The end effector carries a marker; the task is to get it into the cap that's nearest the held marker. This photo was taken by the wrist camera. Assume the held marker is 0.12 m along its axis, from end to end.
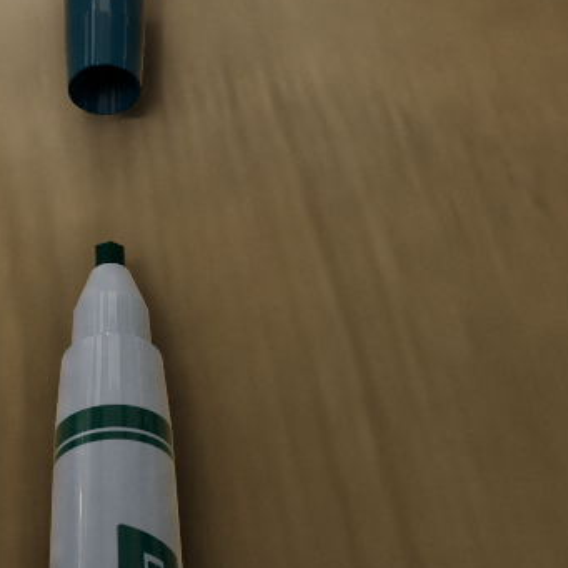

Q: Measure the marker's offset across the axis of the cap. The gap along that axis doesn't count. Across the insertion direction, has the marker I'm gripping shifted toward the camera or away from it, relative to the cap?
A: It has shifted away from the camera.
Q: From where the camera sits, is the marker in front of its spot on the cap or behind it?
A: behind
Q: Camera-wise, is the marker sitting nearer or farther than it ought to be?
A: farther
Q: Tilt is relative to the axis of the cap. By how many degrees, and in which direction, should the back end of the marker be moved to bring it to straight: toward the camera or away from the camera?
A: 3°, away from the camera
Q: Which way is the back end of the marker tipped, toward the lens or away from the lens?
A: Toward the lens
